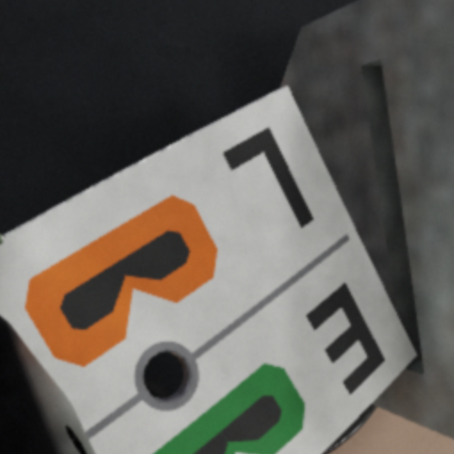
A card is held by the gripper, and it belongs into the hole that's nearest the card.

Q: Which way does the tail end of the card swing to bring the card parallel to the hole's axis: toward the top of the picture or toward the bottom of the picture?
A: up

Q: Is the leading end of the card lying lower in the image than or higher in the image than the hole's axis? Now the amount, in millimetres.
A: 0 mm

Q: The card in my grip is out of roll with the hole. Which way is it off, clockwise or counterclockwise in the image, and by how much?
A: Counterclockwise, by 3°.

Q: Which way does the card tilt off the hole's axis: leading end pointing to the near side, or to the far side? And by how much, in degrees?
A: far side, 8 degrees
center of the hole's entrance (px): (393, 222)
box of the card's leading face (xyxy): [281, 86, 417, 354]
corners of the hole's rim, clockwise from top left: (361, 65), (380, 59), (424, 375), (403, 368)
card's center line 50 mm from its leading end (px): (184, 360)
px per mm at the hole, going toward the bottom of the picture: 4.2
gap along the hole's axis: 12 mm
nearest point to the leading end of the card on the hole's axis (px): (352, 231)
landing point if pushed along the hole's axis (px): (393, 220)
